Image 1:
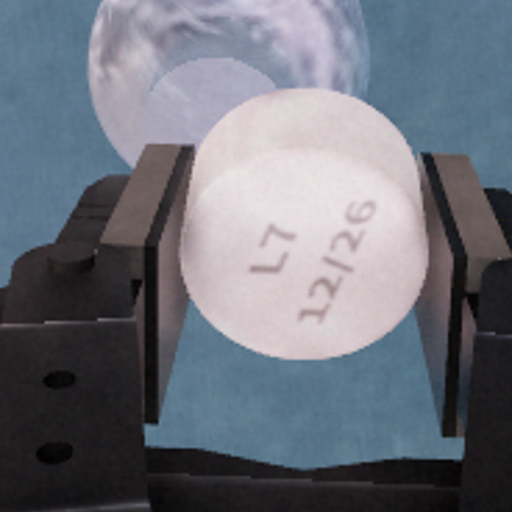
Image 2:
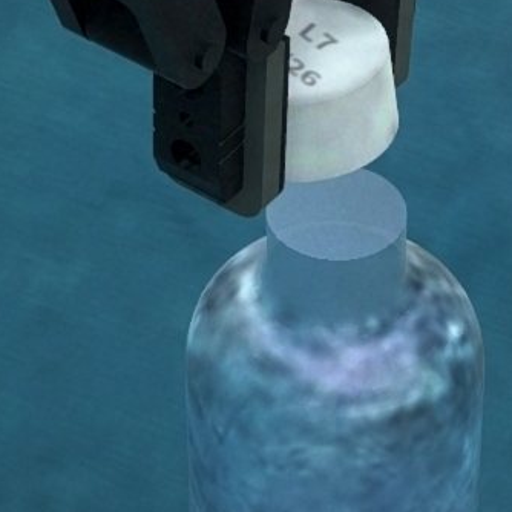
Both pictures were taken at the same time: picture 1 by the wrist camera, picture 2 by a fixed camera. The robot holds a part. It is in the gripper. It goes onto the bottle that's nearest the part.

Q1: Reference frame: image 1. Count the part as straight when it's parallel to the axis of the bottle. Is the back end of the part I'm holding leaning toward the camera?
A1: No.
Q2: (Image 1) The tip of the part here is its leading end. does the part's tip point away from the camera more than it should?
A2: no
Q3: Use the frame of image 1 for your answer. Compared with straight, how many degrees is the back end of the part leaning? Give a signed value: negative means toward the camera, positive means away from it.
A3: +8°
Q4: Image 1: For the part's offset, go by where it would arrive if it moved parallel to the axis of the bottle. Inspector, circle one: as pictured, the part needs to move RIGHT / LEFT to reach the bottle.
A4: Left
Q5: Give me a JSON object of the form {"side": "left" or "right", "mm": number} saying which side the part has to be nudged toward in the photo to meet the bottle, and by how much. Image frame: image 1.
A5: {"side": "left", "mm": 14.2}
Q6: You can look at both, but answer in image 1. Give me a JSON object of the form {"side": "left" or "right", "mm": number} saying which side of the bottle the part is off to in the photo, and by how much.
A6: {"side": "right", "mm": 14.2}
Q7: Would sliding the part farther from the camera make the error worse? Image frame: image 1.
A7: No
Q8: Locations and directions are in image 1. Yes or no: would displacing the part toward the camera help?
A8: No
